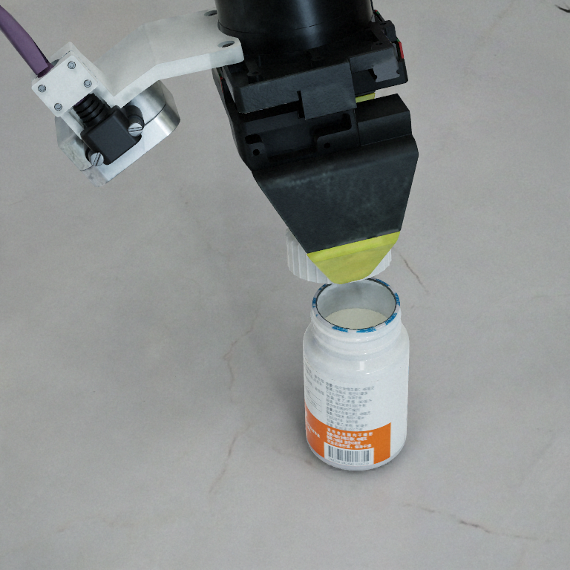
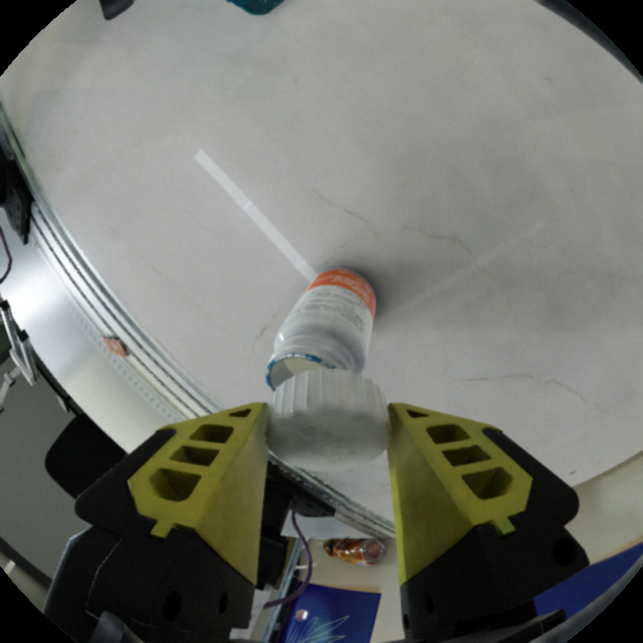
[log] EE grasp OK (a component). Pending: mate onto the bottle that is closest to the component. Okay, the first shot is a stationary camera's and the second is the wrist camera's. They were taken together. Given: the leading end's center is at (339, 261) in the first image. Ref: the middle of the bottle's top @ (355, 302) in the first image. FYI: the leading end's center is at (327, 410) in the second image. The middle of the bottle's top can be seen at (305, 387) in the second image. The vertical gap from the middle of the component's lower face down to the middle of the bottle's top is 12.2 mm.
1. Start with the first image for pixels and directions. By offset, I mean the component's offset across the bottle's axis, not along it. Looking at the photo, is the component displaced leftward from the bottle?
Yes

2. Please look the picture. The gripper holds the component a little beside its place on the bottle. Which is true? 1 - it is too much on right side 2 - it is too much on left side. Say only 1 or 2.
2

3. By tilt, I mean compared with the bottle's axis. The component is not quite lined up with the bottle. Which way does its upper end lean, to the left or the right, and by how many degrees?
To the left, 3°

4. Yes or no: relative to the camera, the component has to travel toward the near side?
Yes

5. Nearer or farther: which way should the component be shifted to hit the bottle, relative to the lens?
Nearer

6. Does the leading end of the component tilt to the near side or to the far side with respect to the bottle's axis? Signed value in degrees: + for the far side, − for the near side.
-14
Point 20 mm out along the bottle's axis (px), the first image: (355, 264)
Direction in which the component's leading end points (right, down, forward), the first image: [0.08, 0.90, 0.43]
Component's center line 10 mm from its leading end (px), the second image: (328, 432)
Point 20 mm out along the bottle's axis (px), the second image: (289, 426)
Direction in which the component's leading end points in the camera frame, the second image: [0.00, -0.55, 0.84]
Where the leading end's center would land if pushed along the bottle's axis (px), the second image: (335, 386)
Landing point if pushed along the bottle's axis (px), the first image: (339, 284)
